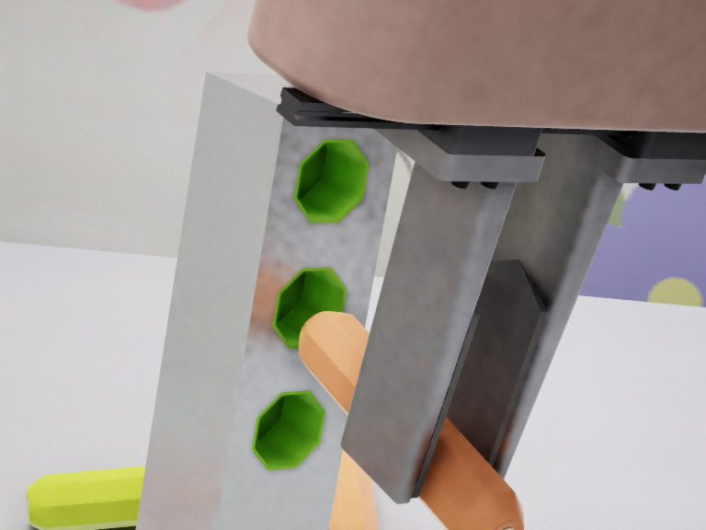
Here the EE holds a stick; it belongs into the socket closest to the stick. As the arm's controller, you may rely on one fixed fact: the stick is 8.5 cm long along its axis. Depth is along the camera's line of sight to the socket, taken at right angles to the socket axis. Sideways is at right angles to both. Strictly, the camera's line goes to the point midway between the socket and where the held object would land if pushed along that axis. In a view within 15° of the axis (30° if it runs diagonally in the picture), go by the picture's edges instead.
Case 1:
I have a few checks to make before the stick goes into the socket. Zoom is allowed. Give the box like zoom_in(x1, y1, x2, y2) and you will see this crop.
zoom_in(220, 240, 390, 410)
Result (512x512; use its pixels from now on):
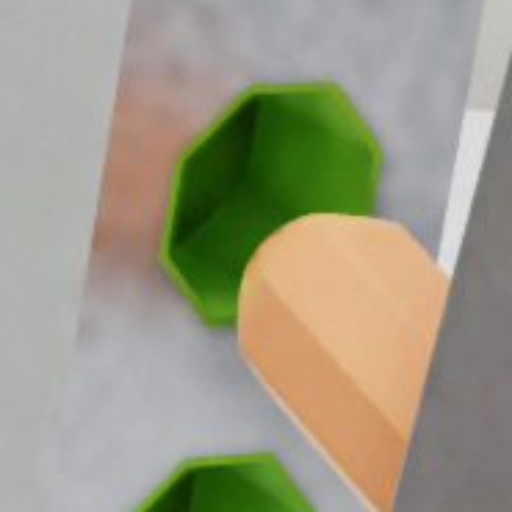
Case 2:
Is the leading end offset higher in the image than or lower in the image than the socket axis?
lower
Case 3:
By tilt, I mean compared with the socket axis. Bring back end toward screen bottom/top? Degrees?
Toward screen top, 13°
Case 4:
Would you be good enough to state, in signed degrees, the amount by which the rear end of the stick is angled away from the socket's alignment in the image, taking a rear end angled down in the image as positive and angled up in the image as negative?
+13°
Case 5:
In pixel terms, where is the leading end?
(296, 267)
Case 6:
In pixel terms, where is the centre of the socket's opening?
(271, 204)
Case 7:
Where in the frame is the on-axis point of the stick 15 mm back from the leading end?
(387, 368)
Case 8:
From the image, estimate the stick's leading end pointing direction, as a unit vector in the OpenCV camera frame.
[-0.51, -0.54, 0.67]
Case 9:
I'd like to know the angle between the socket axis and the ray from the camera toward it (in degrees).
40°
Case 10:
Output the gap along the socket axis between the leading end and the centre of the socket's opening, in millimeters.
6.1 mm
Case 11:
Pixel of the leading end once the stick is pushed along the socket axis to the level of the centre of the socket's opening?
(256, 243)
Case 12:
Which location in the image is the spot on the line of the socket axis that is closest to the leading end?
(312, 227)
